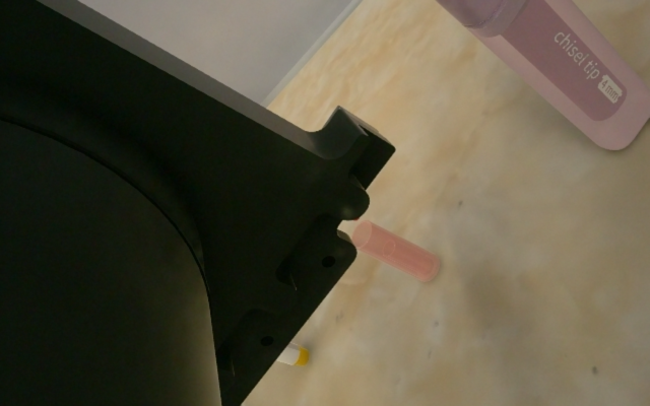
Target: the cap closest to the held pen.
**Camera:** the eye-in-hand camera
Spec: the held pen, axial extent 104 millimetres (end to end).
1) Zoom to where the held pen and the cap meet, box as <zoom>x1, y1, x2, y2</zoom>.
<zoom>320, 180, 430, 290</zoom>
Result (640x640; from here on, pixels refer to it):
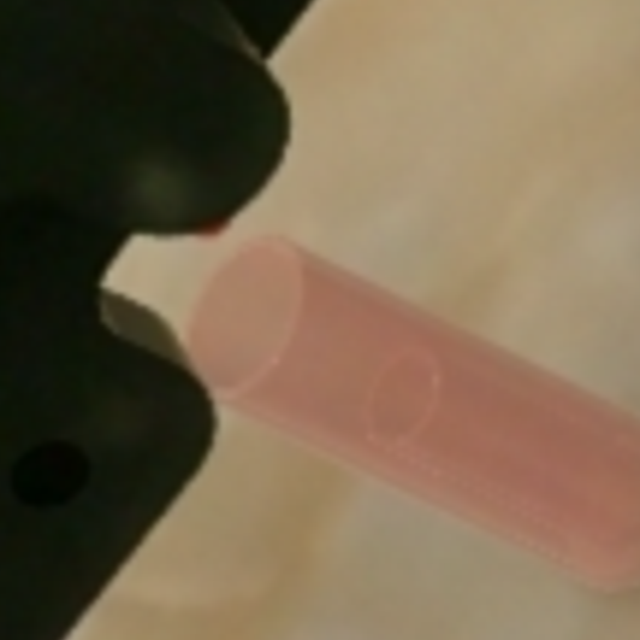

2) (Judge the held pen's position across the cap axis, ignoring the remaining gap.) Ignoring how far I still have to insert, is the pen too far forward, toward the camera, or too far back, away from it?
It's too far forward.

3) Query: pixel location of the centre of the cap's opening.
(241, 316)

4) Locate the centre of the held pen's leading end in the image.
(227, 226)

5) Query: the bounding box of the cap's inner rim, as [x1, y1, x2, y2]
[189, 245, 294, 388]

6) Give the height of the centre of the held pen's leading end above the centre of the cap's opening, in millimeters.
5.5

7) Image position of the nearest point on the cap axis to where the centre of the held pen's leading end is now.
(181, 287)

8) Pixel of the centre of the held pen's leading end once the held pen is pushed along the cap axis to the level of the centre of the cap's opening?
(286, 256)
